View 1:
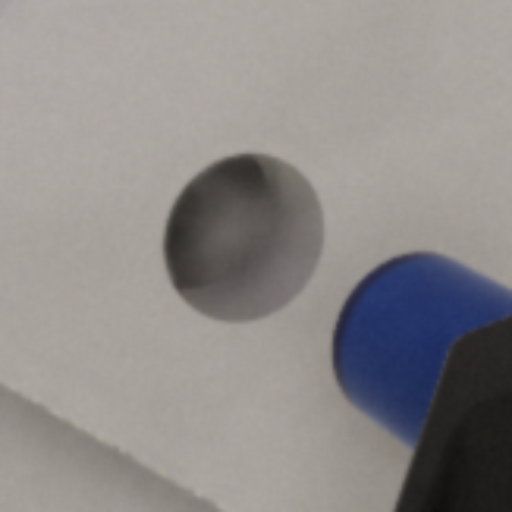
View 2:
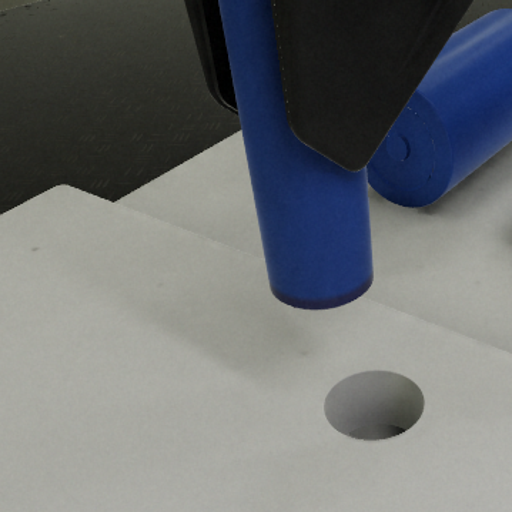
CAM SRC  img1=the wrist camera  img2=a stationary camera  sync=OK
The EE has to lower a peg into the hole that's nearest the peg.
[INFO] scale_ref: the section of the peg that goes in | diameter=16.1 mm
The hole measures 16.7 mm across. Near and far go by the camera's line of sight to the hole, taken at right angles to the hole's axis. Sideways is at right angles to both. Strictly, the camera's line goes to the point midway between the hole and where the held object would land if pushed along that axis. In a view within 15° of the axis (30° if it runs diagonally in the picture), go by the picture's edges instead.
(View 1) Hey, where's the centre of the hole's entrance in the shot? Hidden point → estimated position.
(246,238)

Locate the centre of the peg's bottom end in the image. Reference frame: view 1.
(410,337)

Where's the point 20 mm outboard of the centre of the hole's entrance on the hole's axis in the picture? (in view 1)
(335,288)

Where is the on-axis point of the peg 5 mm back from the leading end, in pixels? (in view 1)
(437,353)

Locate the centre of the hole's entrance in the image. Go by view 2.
(373,403)

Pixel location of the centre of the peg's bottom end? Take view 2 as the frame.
(321,281)

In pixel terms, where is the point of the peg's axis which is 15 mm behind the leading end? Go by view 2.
(310,190)

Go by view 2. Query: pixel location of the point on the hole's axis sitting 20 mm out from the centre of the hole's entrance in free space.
(366,307)

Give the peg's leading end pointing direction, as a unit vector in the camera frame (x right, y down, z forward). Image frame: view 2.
[0.07, 0.73, 0.68]

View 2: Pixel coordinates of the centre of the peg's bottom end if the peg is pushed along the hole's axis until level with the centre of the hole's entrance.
(335,386)

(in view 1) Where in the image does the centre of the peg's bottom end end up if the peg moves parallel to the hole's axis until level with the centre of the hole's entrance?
(307,279)

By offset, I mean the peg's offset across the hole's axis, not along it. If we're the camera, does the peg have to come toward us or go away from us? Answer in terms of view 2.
toward us

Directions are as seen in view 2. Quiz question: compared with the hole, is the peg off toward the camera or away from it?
Away from it

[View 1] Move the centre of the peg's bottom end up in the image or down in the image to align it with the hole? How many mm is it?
up, 0.5 mm

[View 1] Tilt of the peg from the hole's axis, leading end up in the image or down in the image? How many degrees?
up, 1°

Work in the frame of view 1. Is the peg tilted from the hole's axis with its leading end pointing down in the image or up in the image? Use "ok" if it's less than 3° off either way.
ok
